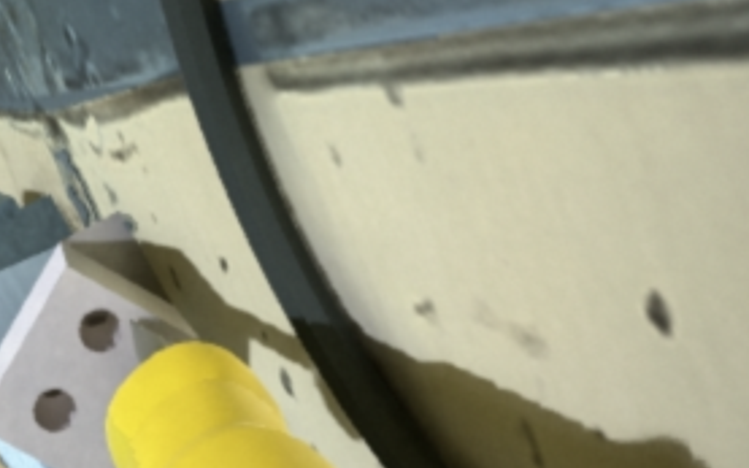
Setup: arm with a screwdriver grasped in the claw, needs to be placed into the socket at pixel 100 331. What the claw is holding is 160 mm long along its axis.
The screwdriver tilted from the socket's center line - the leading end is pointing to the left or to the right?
Left
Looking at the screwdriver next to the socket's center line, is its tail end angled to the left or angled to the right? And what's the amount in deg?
Right, 3.6°
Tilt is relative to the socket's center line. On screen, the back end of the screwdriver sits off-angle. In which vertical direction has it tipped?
Down
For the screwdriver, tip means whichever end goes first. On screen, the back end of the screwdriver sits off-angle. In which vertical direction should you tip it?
Up
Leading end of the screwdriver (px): (140, 330)
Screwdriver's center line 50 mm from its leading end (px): (192, 428)
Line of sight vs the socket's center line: 10.7°
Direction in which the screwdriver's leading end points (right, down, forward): [-0.14, -0.19, 0.97]
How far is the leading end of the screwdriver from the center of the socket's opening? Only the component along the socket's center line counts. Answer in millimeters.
Hard to tell when looking along the axis: about 0 to 15 mm. A side view would help.
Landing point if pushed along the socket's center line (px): (140, 328)
